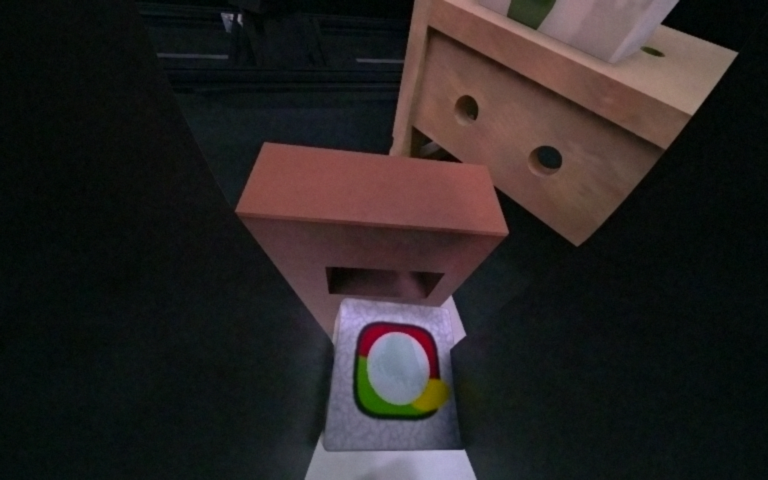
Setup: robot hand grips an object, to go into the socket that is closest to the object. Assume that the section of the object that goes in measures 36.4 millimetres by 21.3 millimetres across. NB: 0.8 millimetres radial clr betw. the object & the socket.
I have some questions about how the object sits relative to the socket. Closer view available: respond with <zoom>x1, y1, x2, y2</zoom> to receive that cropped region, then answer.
<zoom>260, 160, 580, 480</zoom>
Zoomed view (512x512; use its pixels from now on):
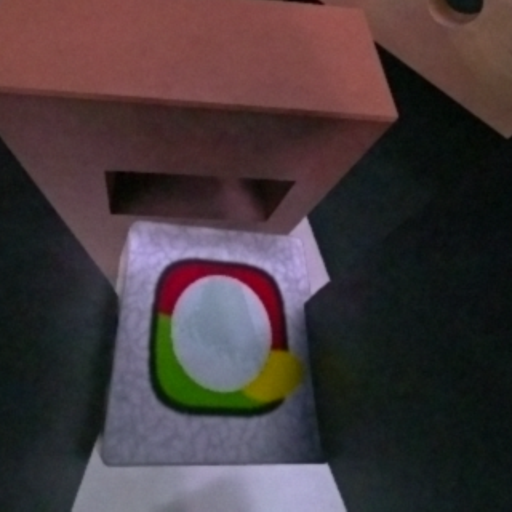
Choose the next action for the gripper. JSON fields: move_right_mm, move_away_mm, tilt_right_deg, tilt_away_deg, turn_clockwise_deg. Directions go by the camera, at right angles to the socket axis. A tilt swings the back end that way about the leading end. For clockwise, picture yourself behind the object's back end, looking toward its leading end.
{"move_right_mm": -2.5, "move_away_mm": -6.8, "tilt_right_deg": 1, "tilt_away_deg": 1, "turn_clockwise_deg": -7}
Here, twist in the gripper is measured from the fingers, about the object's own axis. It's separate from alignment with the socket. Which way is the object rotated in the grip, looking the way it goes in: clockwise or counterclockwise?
clockwise
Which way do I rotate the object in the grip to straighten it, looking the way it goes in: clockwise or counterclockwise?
counterclockwise
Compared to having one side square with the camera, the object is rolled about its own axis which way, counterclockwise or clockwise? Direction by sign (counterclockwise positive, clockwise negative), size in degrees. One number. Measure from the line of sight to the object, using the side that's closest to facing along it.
-15
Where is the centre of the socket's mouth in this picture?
(195,199)
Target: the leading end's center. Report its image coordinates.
(207,244)
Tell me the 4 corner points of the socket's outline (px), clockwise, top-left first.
(104,169), (296,181), (266,221), (110,214)
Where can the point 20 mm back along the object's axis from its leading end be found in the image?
(207,345)
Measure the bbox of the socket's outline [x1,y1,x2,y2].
[104, 169, 296, 221]
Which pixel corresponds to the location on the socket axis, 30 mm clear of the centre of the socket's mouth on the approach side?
(195,355)
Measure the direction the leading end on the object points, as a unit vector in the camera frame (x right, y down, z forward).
[0.01, -0.83, 0.56]
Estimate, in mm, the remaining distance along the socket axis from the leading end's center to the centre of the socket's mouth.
8 mm
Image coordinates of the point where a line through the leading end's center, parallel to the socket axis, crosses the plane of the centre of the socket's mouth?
(206,211)
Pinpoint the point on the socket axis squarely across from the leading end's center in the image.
(195,234)
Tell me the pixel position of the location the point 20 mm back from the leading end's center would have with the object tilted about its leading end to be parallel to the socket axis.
(208,346)
